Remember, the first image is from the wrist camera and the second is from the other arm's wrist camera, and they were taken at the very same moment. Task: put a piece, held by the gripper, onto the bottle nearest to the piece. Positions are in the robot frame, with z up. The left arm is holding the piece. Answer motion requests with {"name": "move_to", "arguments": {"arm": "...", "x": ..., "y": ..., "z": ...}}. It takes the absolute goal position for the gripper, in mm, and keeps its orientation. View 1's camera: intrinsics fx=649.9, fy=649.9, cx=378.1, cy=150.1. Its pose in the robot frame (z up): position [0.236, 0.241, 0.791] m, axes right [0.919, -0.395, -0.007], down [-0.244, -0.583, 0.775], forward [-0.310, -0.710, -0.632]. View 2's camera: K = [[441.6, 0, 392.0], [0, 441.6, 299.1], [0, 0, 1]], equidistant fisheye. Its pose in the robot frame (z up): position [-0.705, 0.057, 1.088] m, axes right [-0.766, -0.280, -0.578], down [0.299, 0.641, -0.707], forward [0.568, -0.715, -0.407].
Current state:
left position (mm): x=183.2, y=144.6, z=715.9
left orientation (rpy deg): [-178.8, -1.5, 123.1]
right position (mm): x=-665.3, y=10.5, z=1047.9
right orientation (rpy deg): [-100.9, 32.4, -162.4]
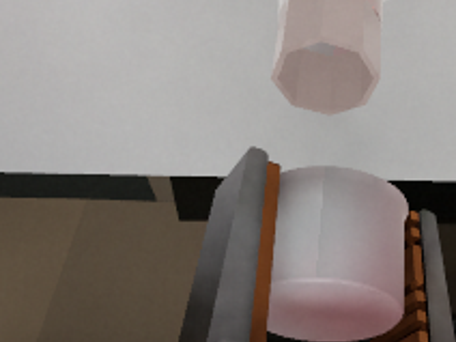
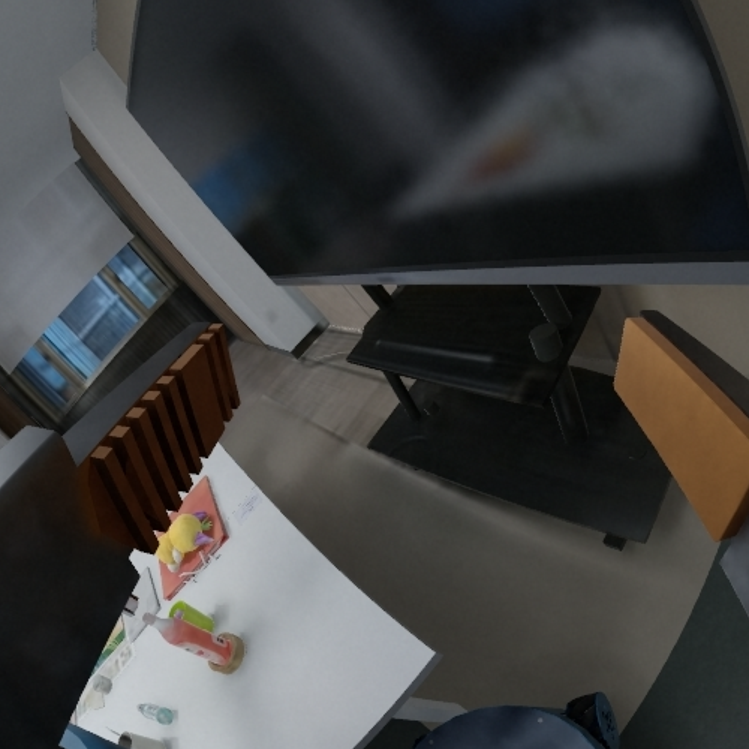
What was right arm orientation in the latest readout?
[-100.9, 32.4, -162.4]

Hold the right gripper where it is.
{"name": "move_to", "arguments": {"arm": "right", "x": -665.3, "y": 10.5, "z": 1047.9}}
